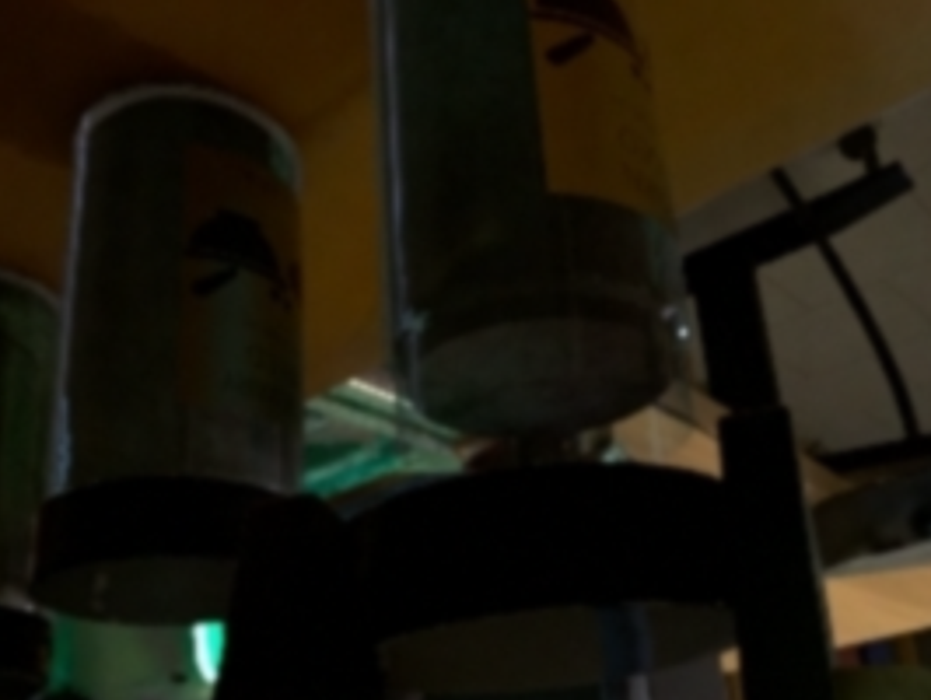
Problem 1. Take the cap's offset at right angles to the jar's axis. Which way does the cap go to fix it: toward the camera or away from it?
Away from the camera, 21.1 mm.
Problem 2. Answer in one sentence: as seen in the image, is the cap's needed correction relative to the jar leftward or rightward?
Its needed correction is rightward.
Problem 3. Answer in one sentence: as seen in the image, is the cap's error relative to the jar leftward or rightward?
Its error is leftward.
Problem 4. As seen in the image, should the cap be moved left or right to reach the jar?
Right
